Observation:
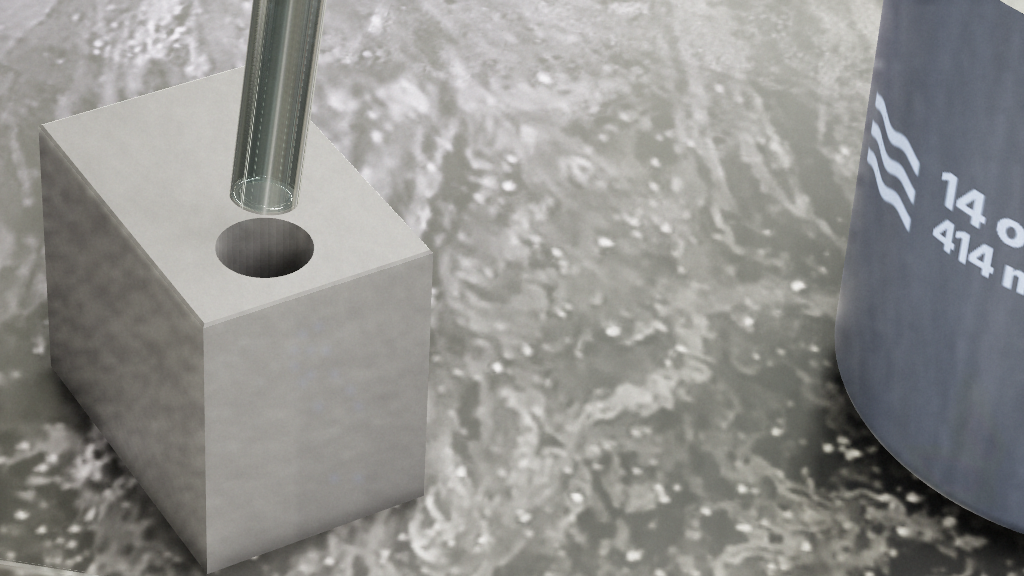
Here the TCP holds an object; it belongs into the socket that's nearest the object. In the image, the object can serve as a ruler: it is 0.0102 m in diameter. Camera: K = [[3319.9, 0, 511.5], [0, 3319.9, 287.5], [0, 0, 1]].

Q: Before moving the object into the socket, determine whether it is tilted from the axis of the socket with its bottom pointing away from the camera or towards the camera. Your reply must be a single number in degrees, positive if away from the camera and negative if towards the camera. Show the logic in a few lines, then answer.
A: If it were straight, the object would be seen about 53° from end-on
It's seen about 59° from end-on
Its back end leans 59 - 53 = 6° away from the camera, so its bottom points towards the camera
Answer: -6
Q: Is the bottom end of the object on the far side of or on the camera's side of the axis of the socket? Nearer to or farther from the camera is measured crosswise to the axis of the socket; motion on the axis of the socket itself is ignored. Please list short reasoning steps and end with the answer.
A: Bottom at (264, 196), socket at (264, 247)
Gap along the axis ≈ 6.4 mm
Pushed straight in, it lands at (264, 231)
Its miss has a component of 15.7 px away from the camera
Scale that way ≈ 4.18 px/mm
Offset = 15.7 / 4.18 = 3.8 mm
Answer: Far side
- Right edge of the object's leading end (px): (299, 199)
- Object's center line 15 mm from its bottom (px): (275, 107)
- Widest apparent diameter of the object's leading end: 71 px
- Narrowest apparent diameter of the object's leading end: 36 px
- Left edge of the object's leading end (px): (229, 193)
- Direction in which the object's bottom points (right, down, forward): [-0.15, 0.83, 0.53]
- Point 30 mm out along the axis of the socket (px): (264, 76)
